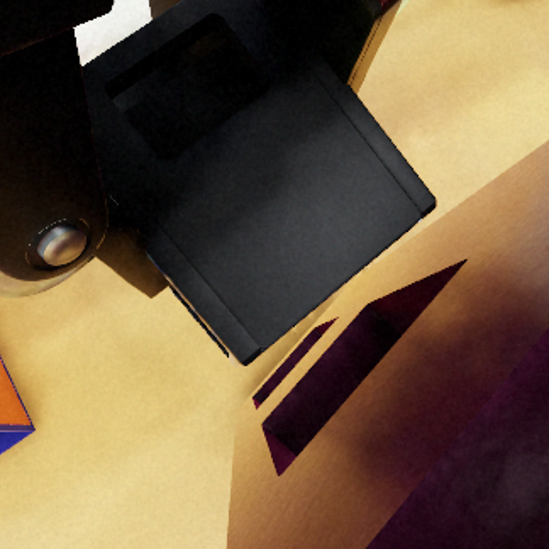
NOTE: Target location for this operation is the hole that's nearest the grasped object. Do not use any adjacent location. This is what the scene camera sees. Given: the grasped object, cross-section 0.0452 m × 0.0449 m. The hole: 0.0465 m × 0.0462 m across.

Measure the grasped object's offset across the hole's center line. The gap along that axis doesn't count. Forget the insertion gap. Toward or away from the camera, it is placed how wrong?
Too far away from the camera
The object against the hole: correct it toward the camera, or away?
toward the camera
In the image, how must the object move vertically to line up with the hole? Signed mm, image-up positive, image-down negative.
-6.1 mm
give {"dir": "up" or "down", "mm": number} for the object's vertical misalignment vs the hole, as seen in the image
{"dir": "up", "mm": 6.1}
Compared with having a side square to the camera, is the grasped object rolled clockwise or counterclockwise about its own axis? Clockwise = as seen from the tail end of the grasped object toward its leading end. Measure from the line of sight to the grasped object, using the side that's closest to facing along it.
counterclockwise
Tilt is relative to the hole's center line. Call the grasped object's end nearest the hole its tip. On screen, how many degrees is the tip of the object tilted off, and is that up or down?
8°, down
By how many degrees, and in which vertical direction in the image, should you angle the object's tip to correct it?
8° up
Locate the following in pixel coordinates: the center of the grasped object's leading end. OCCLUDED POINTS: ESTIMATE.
(315, 306)
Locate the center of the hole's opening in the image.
(336, 363)
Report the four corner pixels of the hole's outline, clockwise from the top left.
(367, 303), (470, 257), (278, 478), (260, 424)
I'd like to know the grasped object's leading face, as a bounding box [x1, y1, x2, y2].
[237, 202, 442, 369]
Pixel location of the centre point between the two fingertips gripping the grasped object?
(216, 191)
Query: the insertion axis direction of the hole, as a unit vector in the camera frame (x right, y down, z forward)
[0.74, 0.67, 0.07]
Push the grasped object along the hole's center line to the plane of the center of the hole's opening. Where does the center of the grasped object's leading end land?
(352, 341)
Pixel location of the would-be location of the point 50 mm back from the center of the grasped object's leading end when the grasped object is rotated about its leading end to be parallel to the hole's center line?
(147, 151)
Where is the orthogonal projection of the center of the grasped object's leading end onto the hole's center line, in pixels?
(297, 327)
